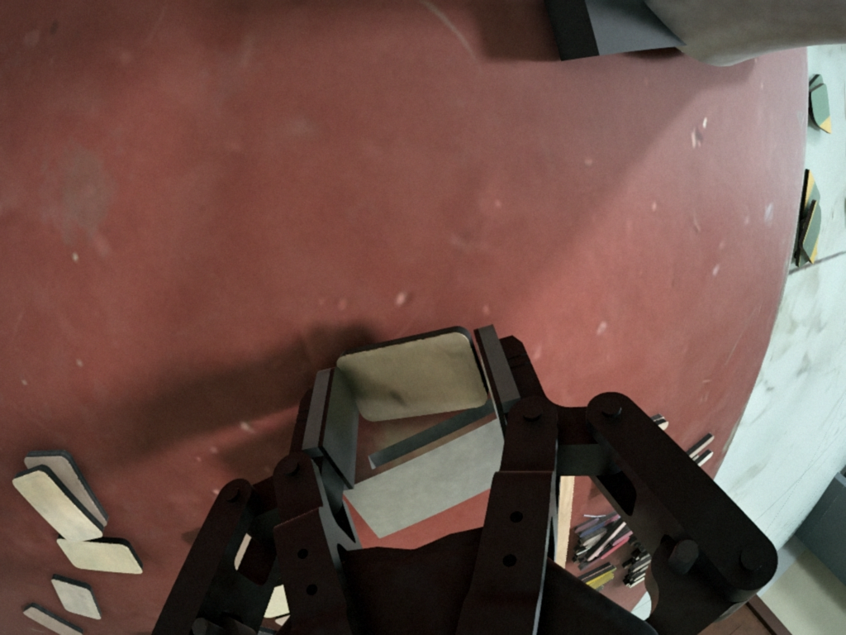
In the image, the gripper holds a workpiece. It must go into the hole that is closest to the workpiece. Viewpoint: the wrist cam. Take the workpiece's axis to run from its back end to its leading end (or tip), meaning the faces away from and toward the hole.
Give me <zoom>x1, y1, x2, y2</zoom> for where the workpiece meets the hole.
<zoom>270, 270, 560, 560</zoom>
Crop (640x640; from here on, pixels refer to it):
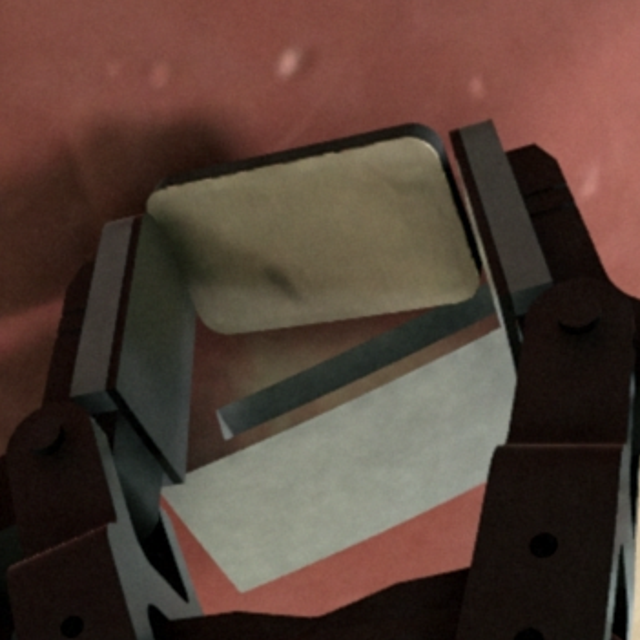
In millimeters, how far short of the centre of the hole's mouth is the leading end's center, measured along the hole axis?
4.8 mm
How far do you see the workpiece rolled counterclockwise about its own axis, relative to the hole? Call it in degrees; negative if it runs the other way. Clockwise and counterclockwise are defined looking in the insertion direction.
-29
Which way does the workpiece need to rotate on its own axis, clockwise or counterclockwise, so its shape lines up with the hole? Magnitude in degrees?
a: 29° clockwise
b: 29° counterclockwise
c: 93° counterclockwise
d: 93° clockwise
b
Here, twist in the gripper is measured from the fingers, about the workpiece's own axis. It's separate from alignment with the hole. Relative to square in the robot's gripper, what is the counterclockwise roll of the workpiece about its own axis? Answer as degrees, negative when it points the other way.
-15
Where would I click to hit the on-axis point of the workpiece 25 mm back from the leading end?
[286, 178]
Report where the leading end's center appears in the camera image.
[342, 311]
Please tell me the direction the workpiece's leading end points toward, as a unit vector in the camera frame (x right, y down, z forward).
[0.34, 0.88, 0.35]
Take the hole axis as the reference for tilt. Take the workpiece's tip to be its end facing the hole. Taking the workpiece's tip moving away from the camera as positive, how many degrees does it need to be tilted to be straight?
9°
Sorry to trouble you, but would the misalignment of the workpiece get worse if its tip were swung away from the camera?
No
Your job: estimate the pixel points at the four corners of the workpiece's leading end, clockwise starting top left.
[224, 318], [482, 280], [479, 299], [214, 336]
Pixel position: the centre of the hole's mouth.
[364, 359]
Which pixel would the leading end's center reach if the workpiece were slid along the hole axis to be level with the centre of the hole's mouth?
[351, 331]
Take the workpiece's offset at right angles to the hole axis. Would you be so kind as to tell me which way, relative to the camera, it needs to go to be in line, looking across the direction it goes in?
Toward the camera
